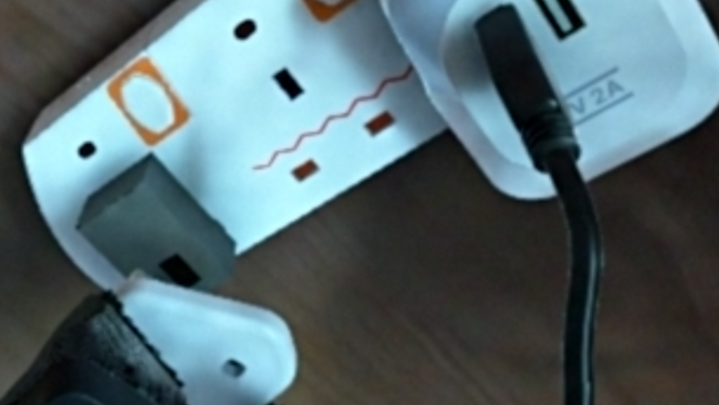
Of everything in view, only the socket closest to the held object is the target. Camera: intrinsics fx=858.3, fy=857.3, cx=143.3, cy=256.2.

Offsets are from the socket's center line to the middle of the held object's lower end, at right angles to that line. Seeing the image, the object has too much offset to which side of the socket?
The left
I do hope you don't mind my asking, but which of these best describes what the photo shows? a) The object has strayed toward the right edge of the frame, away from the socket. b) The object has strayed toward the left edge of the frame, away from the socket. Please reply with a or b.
b
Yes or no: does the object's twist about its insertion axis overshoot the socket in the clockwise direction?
No
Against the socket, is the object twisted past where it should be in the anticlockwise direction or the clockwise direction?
anticlockwise
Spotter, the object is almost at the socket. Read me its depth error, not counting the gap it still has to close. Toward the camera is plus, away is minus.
+5 mm
